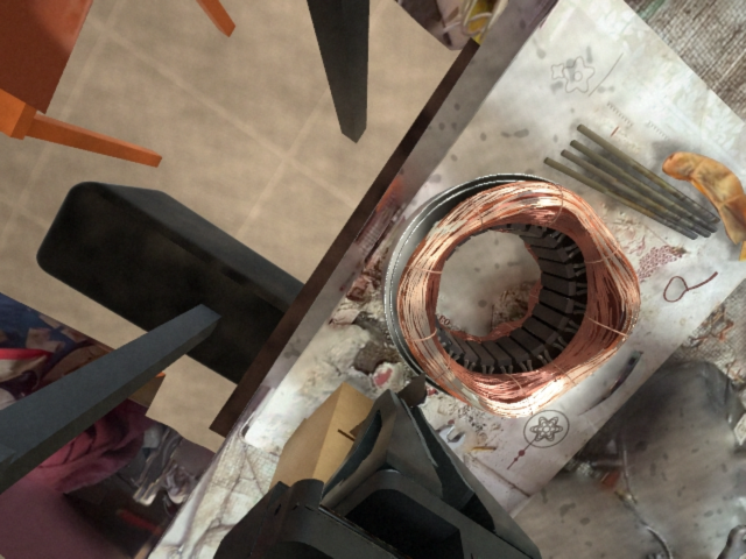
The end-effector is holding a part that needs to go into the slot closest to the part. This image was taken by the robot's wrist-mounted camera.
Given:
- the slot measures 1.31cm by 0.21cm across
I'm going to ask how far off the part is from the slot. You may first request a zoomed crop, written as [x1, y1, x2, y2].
[290, 370, 410, 490]
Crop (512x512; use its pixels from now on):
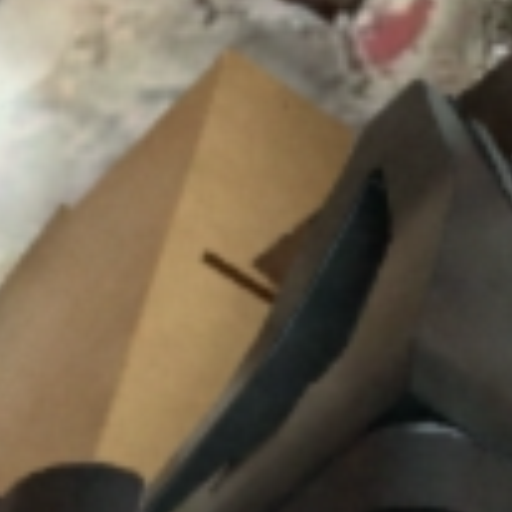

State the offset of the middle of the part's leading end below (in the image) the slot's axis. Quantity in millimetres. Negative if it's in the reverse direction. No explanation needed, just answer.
5.0

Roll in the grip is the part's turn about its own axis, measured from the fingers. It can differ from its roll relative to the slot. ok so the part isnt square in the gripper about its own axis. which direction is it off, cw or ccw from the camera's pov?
cw

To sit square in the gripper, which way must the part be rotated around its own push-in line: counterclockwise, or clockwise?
It must be rotated counterclockwise, by 9.6 degrees.

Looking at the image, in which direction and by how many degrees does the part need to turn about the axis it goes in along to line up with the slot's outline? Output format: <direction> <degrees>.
counterclockwise 9.1

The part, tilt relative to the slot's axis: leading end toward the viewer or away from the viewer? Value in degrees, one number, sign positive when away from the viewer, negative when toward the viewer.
0.7

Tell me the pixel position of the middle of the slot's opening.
[241, 279]

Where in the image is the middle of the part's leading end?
[285, 290]

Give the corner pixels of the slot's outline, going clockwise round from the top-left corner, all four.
[205, 248], [280, 297], [277, 310], [201, 260]

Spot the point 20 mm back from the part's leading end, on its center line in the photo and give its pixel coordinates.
[372, 216]

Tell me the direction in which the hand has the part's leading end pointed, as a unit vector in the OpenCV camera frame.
[-0.58, 0.69, 0.42]

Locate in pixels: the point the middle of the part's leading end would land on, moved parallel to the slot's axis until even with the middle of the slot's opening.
[262, 311]
